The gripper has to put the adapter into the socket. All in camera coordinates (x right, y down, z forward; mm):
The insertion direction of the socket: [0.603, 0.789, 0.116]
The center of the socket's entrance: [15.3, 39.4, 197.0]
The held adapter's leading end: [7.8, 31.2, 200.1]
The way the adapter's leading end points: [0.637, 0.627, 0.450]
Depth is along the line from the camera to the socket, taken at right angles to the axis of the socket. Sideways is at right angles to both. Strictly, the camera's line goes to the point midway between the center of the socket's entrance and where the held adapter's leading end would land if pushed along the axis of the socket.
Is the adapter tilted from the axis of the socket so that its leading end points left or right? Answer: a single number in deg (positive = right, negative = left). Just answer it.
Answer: +8.4
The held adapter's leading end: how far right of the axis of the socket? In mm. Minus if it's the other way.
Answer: -0.7
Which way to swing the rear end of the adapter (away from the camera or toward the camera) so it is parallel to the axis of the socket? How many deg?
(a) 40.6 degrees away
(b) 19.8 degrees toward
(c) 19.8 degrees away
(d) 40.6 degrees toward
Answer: c
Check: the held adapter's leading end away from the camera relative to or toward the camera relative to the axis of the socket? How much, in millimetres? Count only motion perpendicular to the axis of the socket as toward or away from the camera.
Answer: Away, 4.5 mm
